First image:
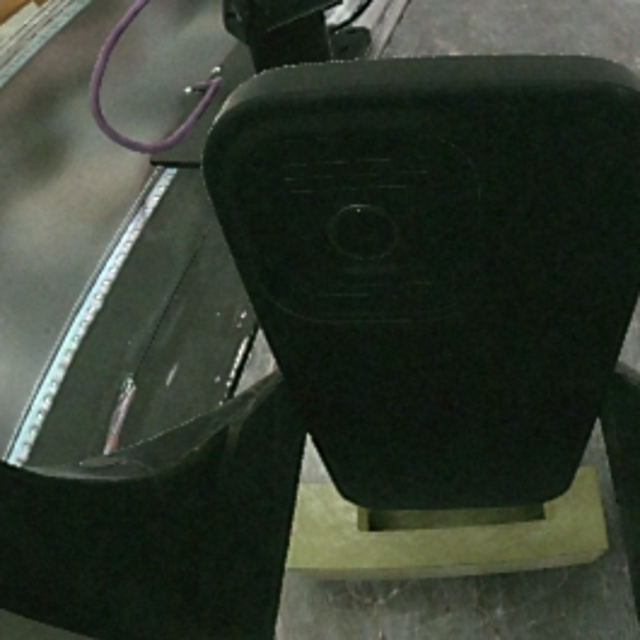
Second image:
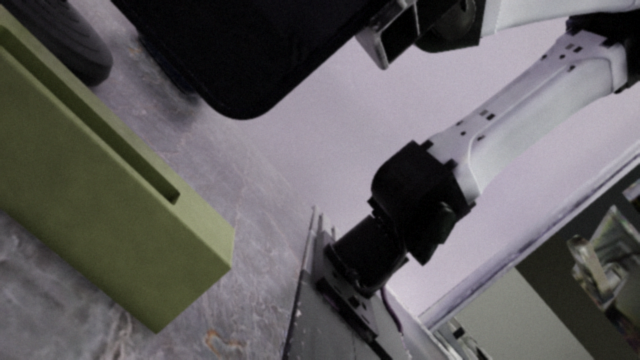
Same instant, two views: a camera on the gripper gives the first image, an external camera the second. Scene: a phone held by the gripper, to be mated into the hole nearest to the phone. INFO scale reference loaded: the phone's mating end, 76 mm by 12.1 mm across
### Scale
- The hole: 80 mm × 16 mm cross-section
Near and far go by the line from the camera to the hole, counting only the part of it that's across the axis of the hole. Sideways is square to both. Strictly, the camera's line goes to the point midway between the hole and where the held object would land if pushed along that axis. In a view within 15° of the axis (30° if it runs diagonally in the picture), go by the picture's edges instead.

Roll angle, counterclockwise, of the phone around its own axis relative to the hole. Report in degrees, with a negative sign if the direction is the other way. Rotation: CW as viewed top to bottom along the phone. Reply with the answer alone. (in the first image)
-2.2

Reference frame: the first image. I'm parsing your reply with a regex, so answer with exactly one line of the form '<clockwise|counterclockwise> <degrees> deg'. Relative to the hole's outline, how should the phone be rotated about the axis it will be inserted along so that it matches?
counterclockwise 2.2 deg

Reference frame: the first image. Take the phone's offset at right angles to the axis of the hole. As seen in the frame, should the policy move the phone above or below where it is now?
Above

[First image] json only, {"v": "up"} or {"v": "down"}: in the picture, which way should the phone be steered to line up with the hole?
{"v": "up"}

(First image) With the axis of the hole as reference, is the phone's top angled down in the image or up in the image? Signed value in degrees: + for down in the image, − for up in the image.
-7.5

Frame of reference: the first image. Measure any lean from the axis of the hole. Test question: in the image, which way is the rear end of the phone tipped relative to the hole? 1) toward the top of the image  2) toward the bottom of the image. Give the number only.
1
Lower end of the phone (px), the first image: (455, 495)
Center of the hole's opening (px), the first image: (456, 508)
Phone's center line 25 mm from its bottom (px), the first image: (453, 465)
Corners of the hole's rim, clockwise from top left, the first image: (356, 494), (552, 481), (557, 518), (357, 532)
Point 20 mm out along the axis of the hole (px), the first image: (455, 496)
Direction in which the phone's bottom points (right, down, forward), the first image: [0.03, 0.69, 0.72]
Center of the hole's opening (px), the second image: (90, 117)
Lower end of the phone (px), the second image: (163, 51)
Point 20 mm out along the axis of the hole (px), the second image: (133, 78)
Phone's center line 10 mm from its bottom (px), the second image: (183, 31)
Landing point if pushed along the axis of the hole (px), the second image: (93, 117)
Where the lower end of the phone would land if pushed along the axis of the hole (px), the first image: (456, 515)

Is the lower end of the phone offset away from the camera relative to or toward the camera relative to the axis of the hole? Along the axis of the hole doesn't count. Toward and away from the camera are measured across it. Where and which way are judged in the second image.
Away

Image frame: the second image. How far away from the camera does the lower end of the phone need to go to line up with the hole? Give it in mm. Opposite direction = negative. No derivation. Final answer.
-2.8
